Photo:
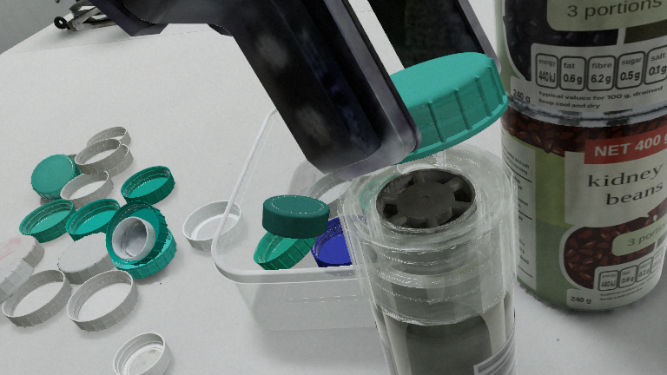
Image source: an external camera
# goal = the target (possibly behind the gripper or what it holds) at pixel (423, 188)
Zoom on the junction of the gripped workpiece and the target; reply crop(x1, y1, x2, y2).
crop(250, 0, 610, 360)
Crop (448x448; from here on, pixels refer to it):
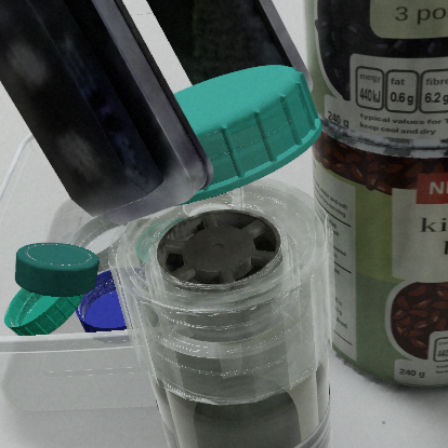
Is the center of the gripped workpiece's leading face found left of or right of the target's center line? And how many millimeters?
right, 2.3 mm
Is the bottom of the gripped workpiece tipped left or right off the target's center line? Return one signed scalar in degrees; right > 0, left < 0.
10.9
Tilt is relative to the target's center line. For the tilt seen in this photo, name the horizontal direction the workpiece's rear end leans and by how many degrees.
Left, 10.9°
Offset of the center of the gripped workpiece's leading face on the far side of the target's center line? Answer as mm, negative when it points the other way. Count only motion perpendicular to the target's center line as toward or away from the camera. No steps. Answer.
-0.9
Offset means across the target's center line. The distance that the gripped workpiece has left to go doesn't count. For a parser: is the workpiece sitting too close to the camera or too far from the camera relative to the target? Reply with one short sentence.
It is too close to the camera.
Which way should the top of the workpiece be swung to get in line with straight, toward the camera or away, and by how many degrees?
Toward the camera, 14.1°
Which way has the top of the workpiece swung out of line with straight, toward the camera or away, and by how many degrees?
Away from the camera, 14.1°
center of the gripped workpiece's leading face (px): (215, 159)
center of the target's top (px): (215, 234)
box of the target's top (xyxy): [107, 173, 332, 313]
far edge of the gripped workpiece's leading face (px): (215, 130)
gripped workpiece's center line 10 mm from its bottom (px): (198, 111)
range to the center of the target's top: 14.4 cm
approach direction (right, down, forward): [0.22, 0.79, 0.58]
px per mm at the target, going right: 4.8
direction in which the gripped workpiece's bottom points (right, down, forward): [0.38, 0.86, 0.33]
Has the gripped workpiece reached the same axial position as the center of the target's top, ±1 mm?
no
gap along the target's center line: 19.0 mm
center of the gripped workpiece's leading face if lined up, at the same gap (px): (203, 158)
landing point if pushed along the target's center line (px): (226, 235)
